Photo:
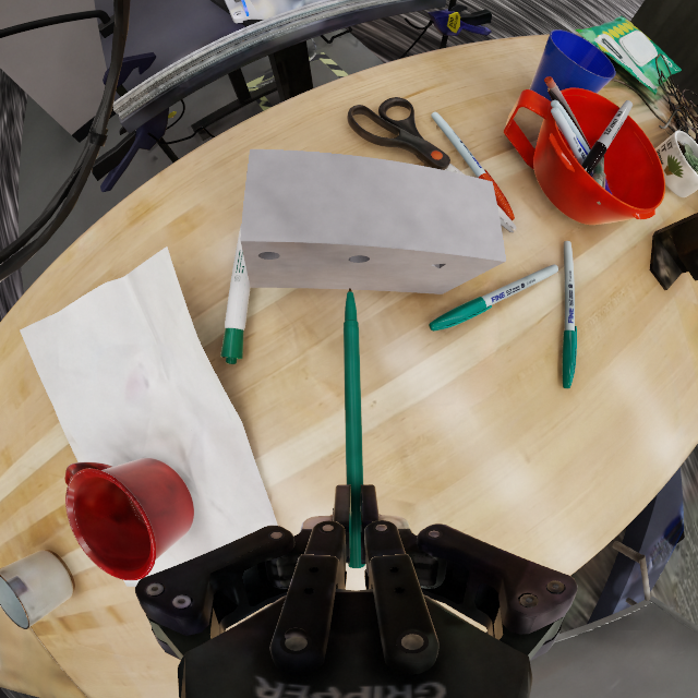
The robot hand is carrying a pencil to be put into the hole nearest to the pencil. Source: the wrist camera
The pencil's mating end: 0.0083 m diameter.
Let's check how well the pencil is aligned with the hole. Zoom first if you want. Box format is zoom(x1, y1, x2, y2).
zoom(280, 220, 410, 350)
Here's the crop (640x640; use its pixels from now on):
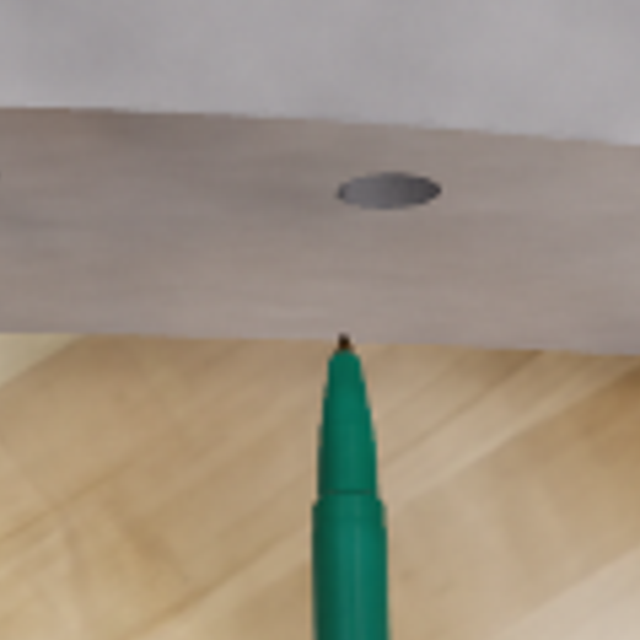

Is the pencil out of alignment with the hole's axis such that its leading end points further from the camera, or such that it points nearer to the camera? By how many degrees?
13° further

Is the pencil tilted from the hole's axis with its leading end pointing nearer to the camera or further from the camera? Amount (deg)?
13° further

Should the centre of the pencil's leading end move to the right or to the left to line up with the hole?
Right

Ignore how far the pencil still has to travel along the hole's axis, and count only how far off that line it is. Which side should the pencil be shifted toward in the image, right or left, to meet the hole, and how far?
Right, 5.6 mm
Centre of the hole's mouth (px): (388, 192)
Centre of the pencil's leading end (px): (344, 334)
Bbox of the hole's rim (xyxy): [336, 173, 440, 209]
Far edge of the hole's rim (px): (388, 209)
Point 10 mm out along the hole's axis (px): (391, 272)
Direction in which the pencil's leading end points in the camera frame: [-0.02, -0.95, 0.32]
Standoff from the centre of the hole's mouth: 0.0174 m
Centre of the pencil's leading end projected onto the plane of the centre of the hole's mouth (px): (340, 191)
